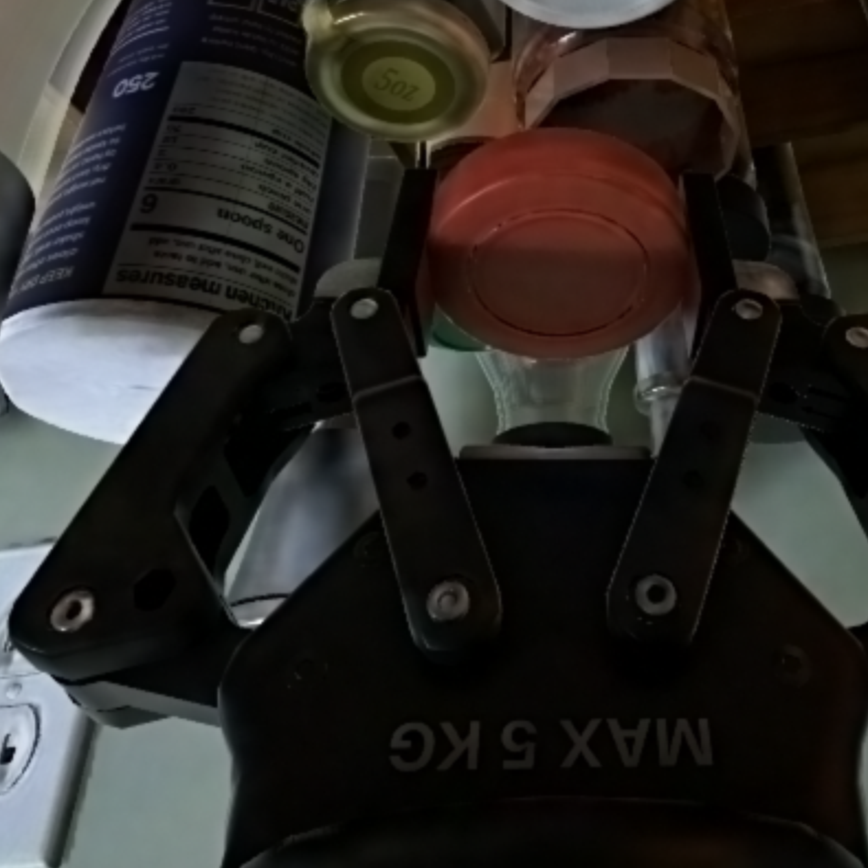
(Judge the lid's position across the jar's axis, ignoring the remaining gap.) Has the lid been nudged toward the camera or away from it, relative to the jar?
Away from it
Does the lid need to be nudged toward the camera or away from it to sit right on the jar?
Toward it
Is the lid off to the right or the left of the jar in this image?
The left
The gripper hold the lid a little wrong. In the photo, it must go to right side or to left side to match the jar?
Right side
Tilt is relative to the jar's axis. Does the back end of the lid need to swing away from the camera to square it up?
Yes
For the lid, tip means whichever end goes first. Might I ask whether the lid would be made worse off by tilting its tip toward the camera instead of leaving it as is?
No
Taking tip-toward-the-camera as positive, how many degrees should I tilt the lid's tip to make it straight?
12 degrees
